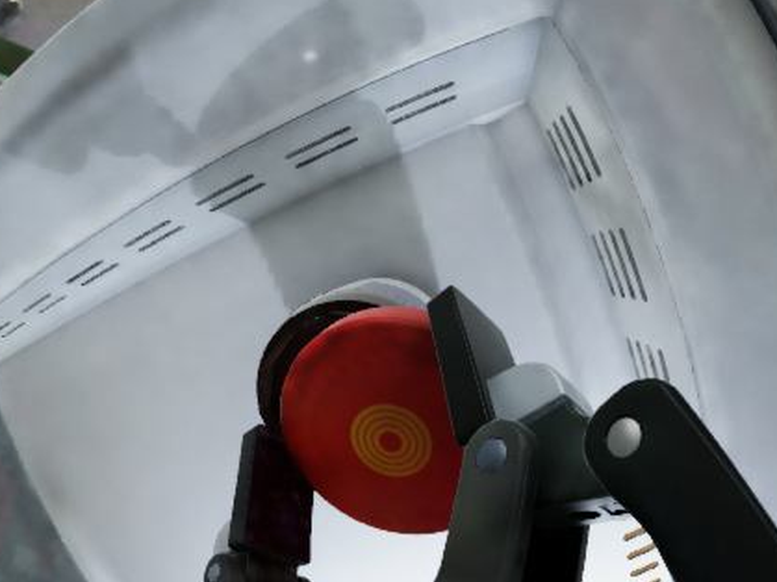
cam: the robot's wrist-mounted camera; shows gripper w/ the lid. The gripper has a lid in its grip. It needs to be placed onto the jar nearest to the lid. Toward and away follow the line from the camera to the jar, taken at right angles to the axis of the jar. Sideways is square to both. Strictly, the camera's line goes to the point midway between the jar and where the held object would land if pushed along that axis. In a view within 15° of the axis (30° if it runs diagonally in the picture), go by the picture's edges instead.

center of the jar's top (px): (343, 405)
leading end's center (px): (402, 421)
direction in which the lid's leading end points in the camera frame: [0.36, -0.21, 0.91]
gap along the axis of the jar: 15.9 mm
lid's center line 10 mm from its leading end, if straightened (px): (399, 435)
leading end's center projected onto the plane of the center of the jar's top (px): (407, 403)

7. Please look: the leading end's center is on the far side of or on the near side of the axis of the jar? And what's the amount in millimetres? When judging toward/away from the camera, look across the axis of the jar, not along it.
9.4 mm to the near side

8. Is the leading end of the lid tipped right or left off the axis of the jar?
right

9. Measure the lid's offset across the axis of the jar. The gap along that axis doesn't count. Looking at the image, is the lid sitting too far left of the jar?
No

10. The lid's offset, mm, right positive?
17.2 mm

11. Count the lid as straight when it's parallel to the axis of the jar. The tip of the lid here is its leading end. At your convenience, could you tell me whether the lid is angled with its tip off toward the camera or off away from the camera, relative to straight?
Toward
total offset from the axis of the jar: 19.6 mm
